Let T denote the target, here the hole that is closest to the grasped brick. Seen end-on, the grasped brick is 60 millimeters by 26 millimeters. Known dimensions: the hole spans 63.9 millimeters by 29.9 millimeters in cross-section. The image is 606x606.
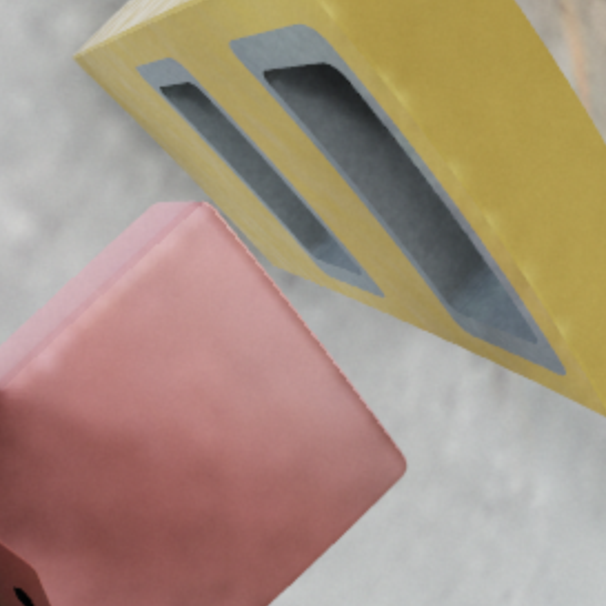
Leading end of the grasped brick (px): (291, 329)
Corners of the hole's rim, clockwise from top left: (257, 71), (332, 61), (543, 347), (453, 310)
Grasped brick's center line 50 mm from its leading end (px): (76, 530)
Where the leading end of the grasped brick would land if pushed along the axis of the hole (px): (407, 205)
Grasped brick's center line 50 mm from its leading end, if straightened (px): (89, 537)
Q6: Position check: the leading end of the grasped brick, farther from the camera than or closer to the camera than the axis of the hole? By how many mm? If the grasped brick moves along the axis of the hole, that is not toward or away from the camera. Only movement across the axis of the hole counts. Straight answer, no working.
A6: Closer, 0.7 mm
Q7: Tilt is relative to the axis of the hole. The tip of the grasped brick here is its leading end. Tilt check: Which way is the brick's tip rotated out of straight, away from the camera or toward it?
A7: The tip is rotated 5° away from the camera.
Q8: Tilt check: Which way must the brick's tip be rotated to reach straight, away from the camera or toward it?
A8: The tip must be rotated 5° toward the camera.
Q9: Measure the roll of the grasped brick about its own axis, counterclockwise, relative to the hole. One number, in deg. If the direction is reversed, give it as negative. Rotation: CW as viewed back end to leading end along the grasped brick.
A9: 3
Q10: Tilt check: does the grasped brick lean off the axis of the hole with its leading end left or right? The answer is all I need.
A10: Right
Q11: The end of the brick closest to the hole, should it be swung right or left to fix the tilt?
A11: It should be swung left.
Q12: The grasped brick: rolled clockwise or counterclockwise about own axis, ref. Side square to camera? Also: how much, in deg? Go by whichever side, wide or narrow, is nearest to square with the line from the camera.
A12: Clockwise, 22°
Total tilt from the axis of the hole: 6°
